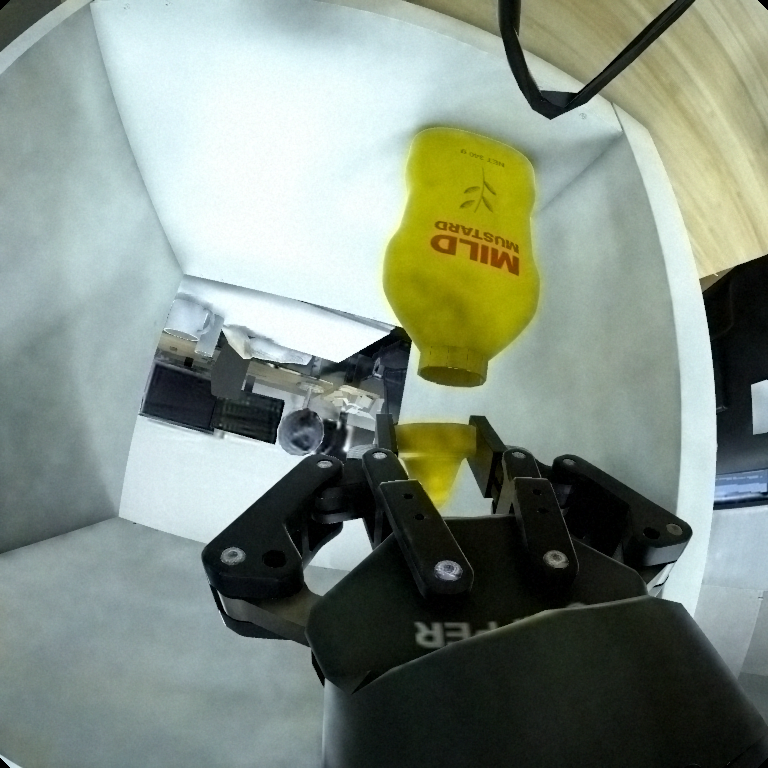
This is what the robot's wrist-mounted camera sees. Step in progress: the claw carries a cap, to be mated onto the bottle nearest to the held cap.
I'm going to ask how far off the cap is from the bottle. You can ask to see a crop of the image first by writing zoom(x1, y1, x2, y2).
zoom(340, 340, 550, 550)
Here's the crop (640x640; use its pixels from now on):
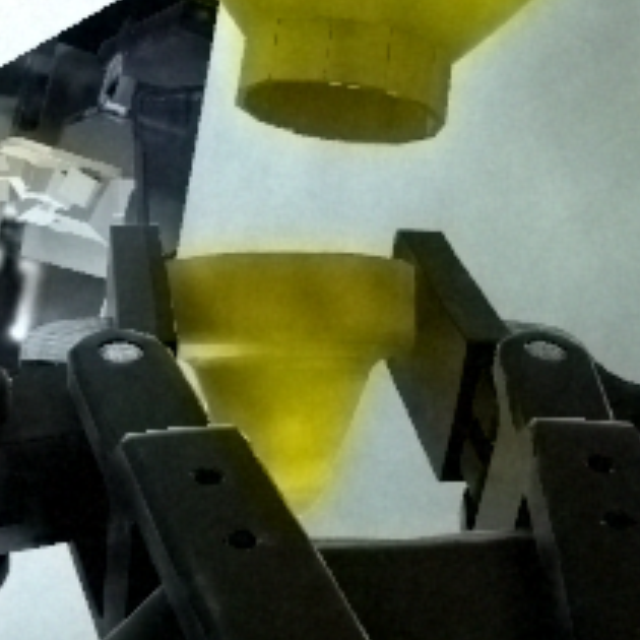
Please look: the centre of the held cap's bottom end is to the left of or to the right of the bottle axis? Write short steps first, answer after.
Leading end at (282, 270), bottle at (338, 114)
Gap along the axis ≈ 25.2 mm
Pushed straight on, it lands at (306, 105)
Its miss has a component of 32.8 px left
Scale that way ≈ 6.61 px/mm
Offset = 32.8 / 6.61 = 5.0 mm
So: Left
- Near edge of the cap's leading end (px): (283, 250)
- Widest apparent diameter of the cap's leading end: 264 px
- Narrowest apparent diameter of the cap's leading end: 37 px
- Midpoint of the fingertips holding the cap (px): (270, 284)
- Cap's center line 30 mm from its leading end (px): (281, 478)
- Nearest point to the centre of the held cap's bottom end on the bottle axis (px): (315, 277)
